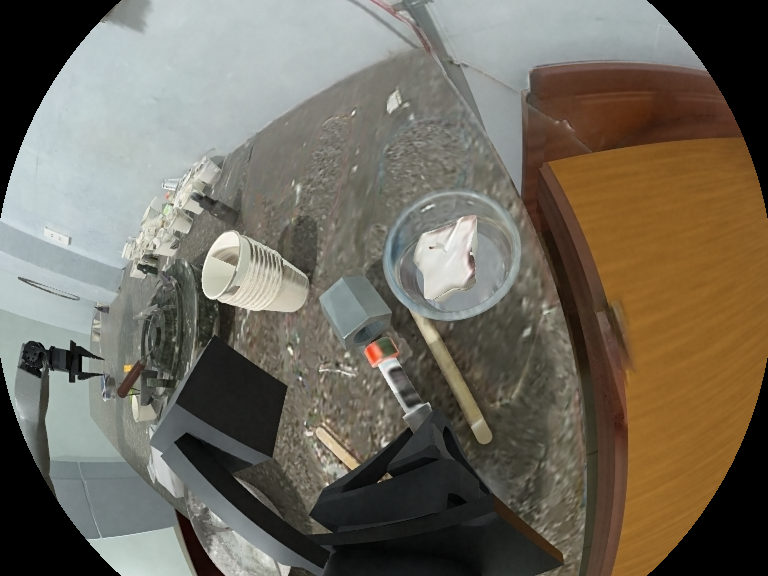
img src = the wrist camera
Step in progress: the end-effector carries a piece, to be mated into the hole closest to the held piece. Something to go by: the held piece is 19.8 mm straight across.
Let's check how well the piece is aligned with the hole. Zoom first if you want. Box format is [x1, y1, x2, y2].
[280, 290, 450, 460]
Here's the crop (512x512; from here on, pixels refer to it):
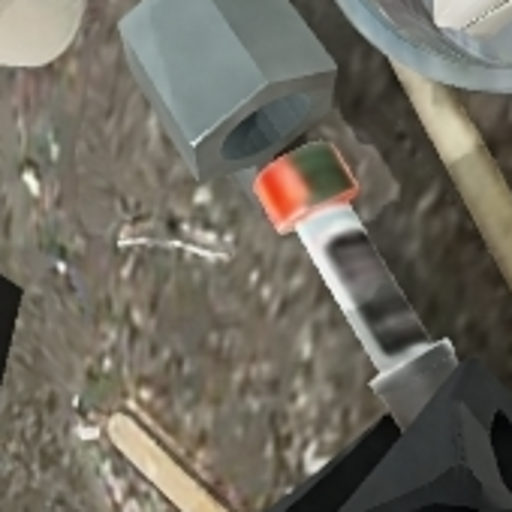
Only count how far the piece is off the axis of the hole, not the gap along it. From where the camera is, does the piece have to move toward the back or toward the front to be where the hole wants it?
front
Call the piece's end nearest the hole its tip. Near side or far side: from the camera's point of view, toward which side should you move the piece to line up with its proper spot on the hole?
Near side
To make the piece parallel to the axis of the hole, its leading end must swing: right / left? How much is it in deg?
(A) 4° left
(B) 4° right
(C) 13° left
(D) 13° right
A
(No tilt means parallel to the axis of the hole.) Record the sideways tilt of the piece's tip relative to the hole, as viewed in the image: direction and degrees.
Right, 4°
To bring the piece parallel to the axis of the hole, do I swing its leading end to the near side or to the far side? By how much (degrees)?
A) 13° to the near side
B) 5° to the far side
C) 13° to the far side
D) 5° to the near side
B
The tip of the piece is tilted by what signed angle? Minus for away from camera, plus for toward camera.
+5°
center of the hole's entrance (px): x=266, y=127
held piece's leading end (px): x=291, y=161
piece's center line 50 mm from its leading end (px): x=408, y=360
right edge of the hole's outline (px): x=310, y=97
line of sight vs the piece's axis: 77°
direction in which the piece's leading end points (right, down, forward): [-0.49, -0.78, 0.39]
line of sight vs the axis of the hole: 69°
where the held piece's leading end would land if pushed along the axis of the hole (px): x=274, y=137
